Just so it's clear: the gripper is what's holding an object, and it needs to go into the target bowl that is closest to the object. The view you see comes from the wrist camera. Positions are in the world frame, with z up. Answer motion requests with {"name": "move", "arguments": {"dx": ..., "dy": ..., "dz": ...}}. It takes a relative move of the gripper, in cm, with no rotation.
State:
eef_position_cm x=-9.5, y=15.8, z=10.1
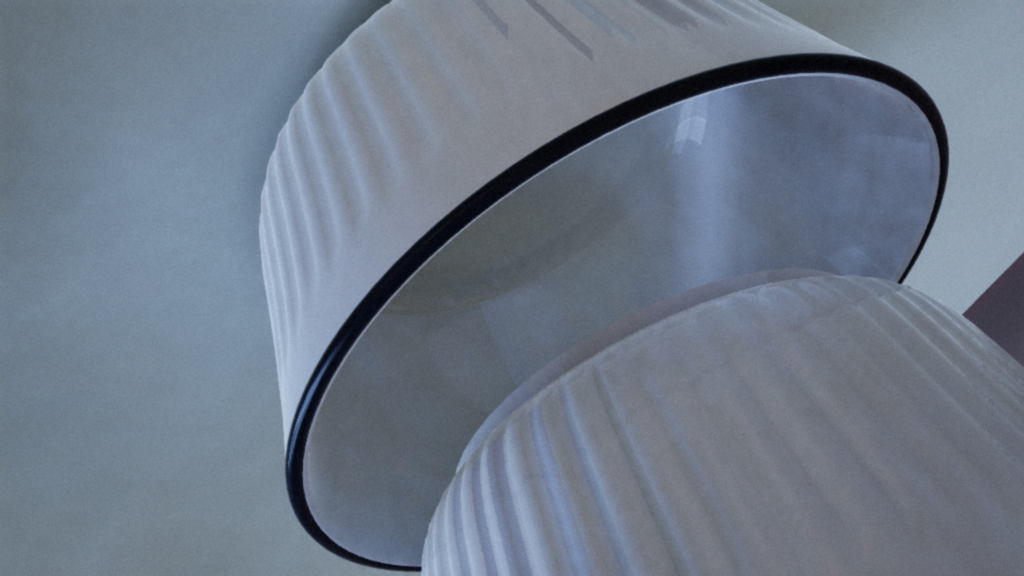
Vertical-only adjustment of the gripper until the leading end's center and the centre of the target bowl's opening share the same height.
{"name": "move", "arguments": {"dx": 0.0, "dy": 0.0, "dz": -0.5}}

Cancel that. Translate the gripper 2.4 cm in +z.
{"name": "move", "arguments": {"dx": 0.0, "dy": 0.0, "dz": 2.4}}
